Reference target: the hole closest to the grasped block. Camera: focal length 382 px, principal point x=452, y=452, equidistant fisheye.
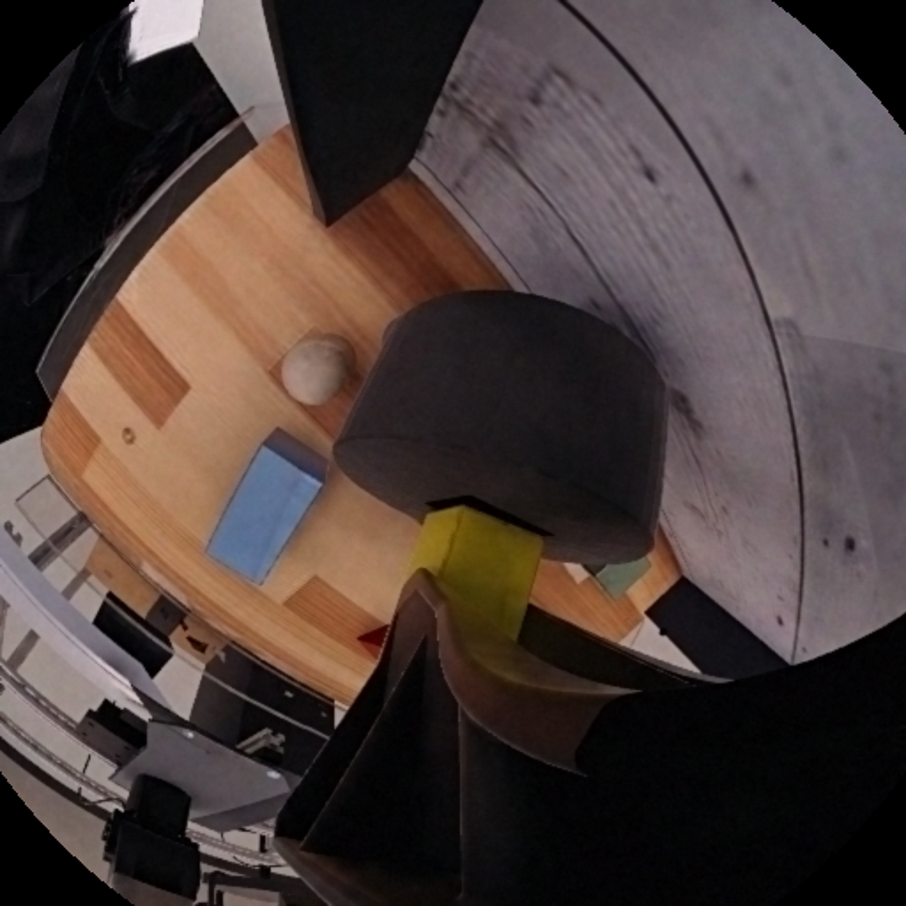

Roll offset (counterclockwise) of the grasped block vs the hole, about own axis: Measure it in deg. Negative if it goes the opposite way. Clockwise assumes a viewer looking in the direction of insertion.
5

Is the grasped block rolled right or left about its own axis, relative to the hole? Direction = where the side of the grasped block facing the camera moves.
Left

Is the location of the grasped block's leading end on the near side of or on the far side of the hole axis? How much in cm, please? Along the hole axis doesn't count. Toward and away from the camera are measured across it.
Can't tell exactly from this view: somewhere between 0.30 cm to the near side and 0.70 cm to the far side. A closer look or another angle would help.

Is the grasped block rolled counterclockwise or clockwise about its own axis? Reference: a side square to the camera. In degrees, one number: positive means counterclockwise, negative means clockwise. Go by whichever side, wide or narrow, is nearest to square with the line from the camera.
-25

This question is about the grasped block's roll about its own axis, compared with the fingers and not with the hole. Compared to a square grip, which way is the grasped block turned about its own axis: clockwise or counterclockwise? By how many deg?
Counterclockwise, 1°

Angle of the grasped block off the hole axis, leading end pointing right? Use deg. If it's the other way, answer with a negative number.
-1
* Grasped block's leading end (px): x=483, y=524
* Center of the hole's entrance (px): x=486, y=519
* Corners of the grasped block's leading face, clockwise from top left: x=426, y=511, x=462, y=502, x=547, y=537, x=499, y=539
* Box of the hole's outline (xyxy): [422, 494, 556, 536]
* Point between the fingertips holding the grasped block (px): x=459, y=591
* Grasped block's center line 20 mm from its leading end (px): x=464, y=585
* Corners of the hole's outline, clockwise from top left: x=422, y=503, x=470, y=494, x=556, y=535, x=497, y=536
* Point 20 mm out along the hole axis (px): x=465, y=582
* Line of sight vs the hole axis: 77°
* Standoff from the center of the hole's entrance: 0.07 cm
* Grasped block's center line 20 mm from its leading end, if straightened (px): x=463, y=585
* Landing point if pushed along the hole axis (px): x=484, y=522
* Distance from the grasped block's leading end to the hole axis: 0.52 cm
